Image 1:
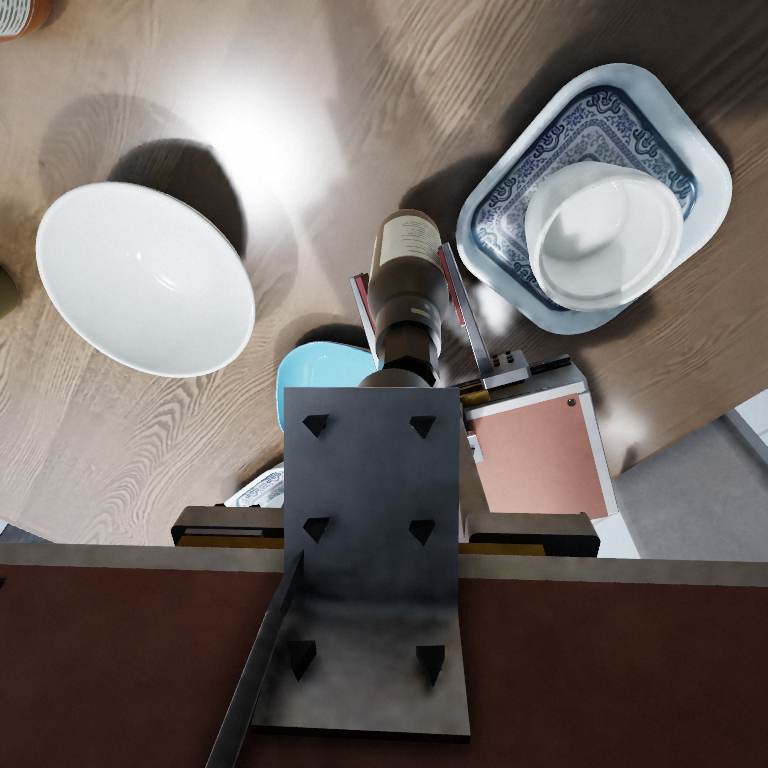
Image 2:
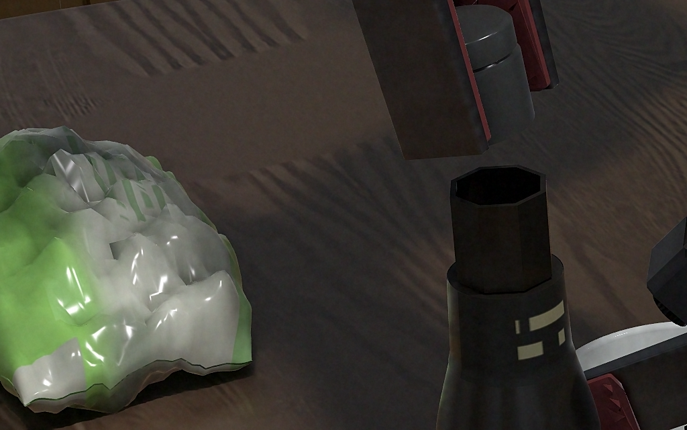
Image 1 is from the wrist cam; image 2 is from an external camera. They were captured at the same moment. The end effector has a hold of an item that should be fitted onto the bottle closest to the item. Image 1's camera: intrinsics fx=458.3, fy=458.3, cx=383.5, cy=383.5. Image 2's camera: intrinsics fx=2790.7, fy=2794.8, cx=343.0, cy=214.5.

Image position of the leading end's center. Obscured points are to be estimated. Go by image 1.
(393, 405)
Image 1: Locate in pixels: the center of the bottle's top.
(408, 381)
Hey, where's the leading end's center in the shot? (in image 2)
(472, 127)
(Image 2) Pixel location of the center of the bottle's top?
(497, 185)
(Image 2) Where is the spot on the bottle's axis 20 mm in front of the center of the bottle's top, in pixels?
(491, 112)
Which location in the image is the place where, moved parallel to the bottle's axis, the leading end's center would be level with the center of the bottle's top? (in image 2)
(478, 193)
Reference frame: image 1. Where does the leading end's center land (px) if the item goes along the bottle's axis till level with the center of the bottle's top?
(394, 376)
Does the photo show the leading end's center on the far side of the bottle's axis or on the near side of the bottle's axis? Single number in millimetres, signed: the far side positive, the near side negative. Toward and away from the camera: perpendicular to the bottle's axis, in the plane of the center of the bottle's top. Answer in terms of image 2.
-3.5
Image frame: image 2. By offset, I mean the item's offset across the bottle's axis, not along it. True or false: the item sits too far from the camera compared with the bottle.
False
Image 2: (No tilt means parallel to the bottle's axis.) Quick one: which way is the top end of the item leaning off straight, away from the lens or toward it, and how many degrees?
Away from the lens, 3.4°
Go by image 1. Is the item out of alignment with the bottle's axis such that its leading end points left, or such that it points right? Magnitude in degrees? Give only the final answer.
Right, 0.6 degrees
